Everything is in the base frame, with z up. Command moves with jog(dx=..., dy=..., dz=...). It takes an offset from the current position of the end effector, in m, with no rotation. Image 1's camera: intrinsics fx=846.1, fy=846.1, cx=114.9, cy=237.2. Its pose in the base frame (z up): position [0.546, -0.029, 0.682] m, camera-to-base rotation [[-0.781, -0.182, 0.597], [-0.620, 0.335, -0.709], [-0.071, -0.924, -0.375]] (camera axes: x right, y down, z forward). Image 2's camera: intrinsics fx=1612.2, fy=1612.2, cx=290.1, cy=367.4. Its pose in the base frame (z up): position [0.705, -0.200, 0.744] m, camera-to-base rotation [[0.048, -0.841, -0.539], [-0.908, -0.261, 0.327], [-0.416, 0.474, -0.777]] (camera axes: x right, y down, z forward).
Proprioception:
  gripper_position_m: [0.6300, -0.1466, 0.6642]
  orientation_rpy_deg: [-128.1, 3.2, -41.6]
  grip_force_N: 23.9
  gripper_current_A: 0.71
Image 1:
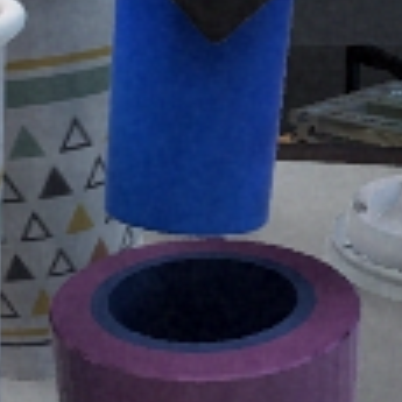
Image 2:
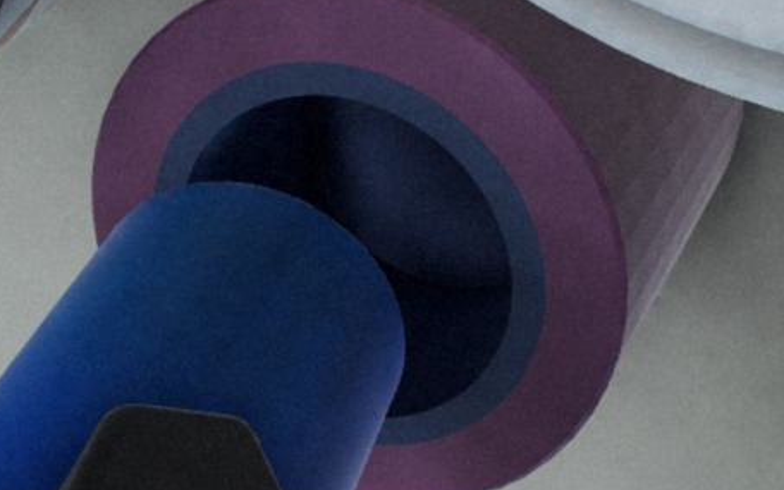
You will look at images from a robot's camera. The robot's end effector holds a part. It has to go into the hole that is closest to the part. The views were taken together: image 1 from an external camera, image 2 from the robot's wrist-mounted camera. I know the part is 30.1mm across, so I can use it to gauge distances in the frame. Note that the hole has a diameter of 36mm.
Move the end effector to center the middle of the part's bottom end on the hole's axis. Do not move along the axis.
jog(dx=-0.0015, dy=-0.0020, dz=0.0000)
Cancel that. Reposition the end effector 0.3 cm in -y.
jog(dx=0.0000, dy=-0.0030, dz=0.0000)
